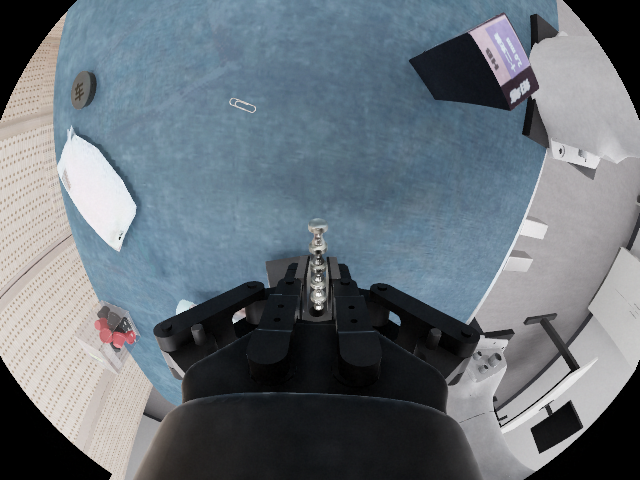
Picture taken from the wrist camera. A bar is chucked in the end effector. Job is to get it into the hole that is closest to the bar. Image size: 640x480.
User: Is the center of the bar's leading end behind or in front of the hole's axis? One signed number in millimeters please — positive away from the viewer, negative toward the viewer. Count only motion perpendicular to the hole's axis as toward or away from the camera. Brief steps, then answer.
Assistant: Leading end at (318, 307), hole at (316, 311)
Gap along the axis ≈ 2.7 mm
Pushed straight in, it lands at (318, 309)
Its miss has a component of 1.5 px away from the viewer
Scale that way ≈ 0.87 px/mm
Offset = 1.5 / 0.87 = 1.7 mm
So: 1.7
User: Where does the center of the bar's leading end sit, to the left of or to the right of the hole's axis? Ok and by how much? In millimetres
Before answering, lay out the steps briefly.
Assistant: Leading end at (318, 307), hole at (316, 311)
Gap along the axis ≈ 2.7 mm
Pushed straight in, it lands at (318, 309)
Its miss has a component of 2.0 px to the right
Scale that way ≈ 1.23 px/mm
Offset = 2.0 / 1.23 = 1.6 mm
So: 1.6 mm right
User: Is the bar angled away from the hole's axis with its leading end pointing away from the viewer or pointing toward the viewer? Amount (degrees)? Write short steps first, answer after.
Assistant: If it were straight, the bar would be seen about 45° from end-on
It's seen about 39° from end-on
Its tail end leans 45 - 39 = 6° toward the viewer, so its leading end points away from the viewer
So: 6 deg away
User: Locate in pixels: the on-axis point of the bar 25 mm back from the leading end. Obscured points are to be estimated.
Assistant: (318, 286)
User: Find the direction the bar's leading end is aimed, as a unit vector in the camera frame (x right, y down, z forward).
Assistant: [0.00, 0.82, 0.57]
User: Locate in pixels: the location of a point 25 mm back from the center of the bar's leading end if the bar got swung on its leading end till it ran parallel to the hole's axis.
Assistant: (318, 283)
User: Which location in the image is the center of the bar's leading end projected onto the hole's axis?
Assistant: (316, 308)
